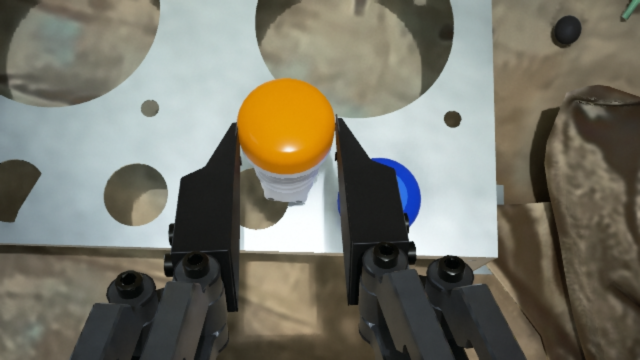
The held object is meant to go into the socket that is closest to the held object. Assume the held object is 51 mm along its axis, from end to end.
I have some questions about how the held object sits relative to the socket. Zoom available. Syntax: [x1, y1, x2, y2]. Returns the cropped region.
[190, 90, 380, 280]
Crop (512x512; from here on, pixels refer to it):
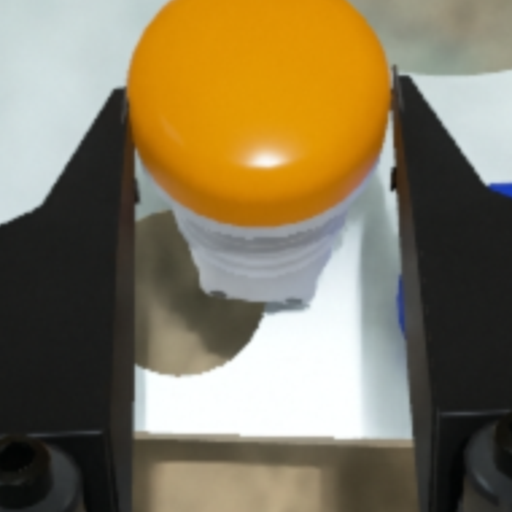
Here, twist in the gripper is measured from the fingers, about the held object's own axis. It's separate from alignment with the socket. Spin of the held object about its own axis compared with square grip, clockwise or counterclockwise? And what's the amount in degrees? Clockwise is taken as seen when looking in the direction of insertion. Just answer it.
8° clockwise
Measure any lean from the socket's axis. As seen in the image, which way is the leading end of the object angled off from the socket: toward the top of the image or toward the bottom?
bottom
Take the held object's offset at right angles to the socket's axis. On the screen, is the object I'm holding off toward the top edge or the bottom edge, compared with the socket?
top
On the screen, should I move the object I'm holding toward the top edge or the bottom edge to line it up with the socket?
bottom
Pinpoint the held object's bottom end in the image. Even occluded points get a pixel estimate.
(261, 263)
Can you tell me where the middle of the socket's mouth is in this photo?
(181, 291)
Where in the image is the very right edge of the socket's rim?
(267, 292)
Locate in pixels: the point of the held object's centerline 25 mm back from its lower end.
(260, 175)
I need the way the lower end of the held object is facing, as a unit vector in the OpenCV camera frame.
[-0.04, 0.40, 0.91]
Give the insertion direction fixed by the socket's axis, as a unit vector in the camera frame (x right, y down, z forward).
[-0.04, 0.20, 0.98]
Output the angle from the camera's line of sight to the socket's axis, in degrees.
10
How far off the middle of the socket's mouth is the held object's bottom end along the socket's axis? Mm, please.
Hard to tell when looking along the axis: roughly 0 to 23 mm. A side view would help.
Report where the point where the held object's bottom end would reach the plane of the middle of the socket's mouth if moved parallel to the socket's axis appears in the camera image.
(262, 267)
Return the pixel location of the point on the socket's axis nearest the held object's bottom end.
(179, 287)
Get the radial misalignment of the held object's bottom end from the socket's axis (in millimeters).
10.6
